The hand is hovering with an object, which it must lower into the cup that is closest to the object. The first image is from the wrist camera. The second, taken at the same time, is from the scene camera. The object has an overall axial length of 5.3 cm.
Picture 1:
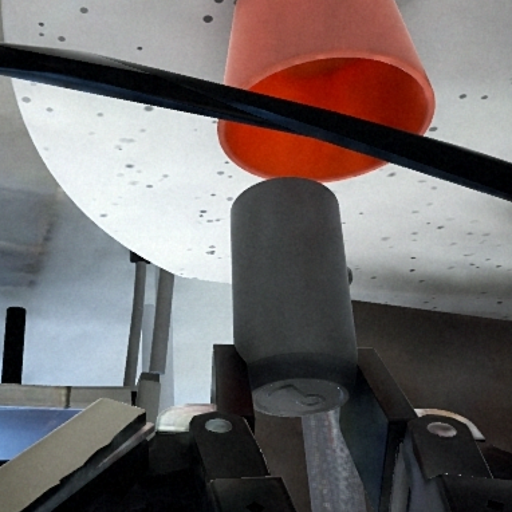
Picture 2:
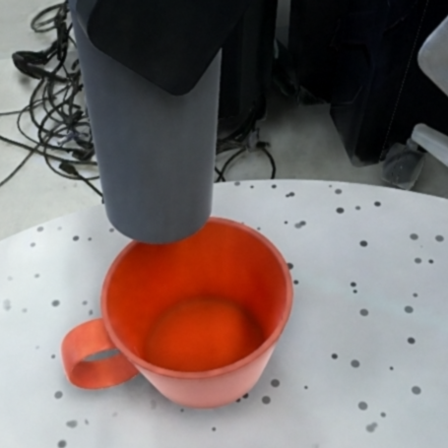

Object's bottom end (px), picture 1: [283, 206]
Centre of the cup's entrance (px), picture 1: [324, 127]
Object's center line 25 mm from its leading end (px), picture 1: [290, 289]
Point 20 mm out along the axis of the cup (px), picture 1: [332, 192]
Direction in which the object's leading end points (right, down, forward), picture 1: [0.00, -0.86, 0.51]
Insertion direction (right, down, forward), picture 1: [-0.03, -0.92, 0.39]
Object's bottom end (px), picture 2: [159, 210]
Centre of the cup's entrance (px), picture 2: [195, 290]
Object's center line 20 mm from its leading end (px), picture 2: [155, 141]
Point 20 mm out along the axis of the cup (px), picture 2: [187, 245]
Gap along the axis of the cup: 22 mm
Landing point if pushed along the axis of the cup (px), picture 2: [170, 263]
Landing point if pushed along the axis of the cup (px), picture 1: [277, 134]

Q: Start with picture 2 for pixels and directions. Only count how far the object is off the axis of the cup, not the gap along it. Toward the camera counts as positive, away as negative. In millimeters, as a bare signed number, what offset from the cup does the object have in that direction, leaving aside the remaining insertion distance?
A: -11

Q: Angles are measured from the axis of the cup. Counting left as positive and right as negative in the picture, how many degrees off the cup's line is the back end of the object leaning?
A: -7.0°

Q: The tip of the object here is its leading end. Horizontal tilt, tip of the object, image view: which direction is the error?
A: Left

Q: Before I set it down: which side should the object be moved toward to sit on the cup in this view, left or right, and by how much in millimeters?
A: Right, 6 millimeters

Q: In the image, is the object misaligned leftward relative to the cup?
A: Yes

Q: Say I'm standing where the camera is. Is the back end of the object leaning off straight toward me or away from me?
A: Away
